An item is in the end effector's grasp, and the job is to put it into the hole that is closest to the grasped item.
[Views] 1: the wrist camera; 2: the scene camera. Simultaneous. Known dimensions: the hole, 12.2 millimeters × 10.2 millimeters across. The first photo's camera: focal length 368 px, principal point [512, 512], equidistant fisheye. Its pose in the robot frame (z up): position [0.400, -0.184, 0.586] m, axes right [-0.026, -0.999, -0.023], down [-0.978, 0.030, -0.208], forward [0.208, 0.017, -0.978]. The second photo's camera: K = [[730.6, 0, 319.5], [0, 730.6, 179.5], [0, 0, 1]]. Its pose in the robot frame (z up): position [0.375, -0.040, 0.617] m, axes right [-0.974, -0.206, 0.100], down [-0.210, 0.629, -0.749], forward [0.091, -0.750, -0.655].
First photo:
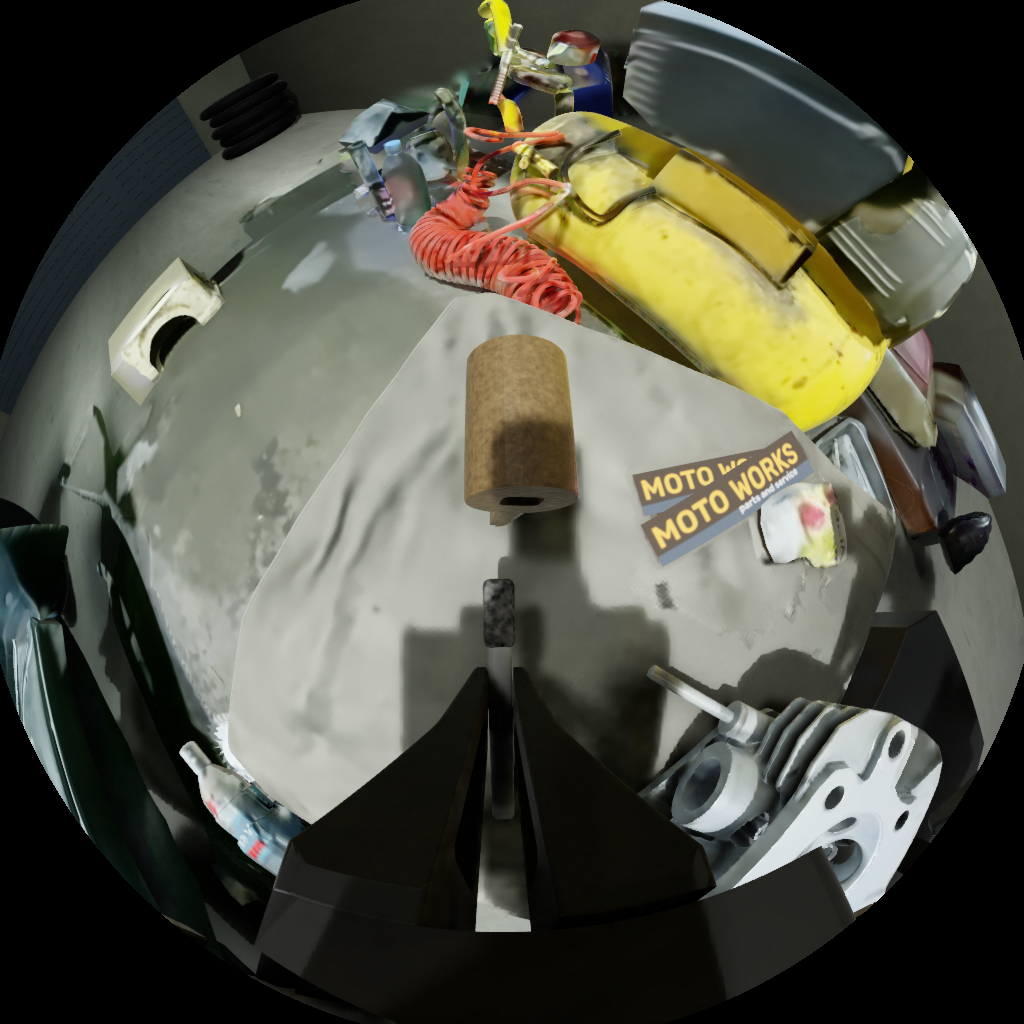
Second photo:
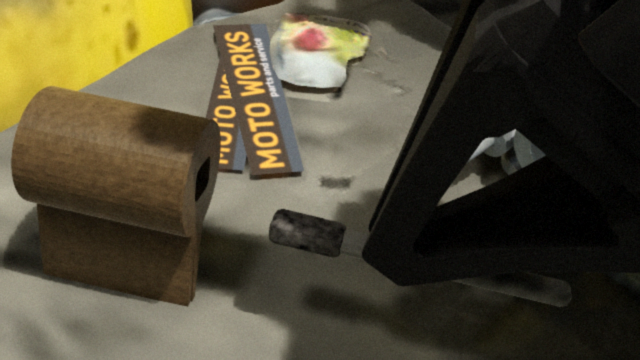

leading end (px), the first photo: [498, 578]
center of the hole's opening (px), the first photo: [521, 501]
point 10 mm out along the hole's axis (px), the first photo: [522, 536]
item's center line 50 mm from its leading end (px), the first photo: [501, 740]
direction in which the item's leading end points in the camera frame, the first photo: [-0.02, -0.98, 0.20]
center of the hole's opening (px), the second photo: [202, 178]
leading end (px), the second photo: [271, 224]
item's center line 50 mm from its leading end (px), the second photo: [455, 268]
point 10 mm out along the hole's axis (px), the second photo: [237, 186]
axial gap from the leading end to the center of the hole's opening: 21.8 mm
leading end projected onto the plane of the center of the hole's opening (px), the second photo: [193, 207]
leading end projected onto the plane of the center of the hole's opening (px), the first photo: [496, 505]

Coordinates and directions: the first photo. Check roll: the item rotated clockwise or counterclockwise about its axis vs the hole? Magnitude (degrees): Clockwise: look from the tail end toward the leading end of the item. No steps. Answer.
counterclockwise, 4 deg

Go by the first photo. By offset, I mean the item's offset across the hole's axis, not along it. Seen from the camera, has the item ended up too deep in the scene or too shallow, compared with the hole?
Too deep

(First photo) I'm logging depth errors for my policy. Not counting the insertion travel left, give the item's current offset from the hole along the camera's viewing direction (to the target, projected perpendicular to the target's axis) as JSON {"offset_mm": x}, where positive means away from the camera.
{"offset_mm": 4.2}

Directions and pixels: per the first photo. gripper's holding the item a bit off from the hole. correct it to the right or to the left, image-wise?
to the right

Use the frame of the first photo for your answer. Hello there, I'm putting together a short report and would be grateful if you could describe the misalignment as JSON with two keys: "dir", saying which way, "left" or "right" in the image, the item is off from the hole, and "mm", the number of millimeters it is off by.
{"dir": "left", "mm": 7.3}

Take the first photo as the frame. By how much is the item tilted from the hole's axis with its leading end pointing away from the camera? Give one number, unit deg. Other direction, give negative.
-1

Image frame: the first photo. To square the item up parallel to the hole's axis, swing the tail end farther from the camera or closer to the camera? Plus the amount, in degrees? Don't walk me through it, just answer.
closer, 1 deg

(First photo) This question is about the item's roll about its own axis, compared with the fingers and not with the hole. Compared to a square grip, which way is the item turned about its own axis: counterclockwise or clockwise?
clockwise
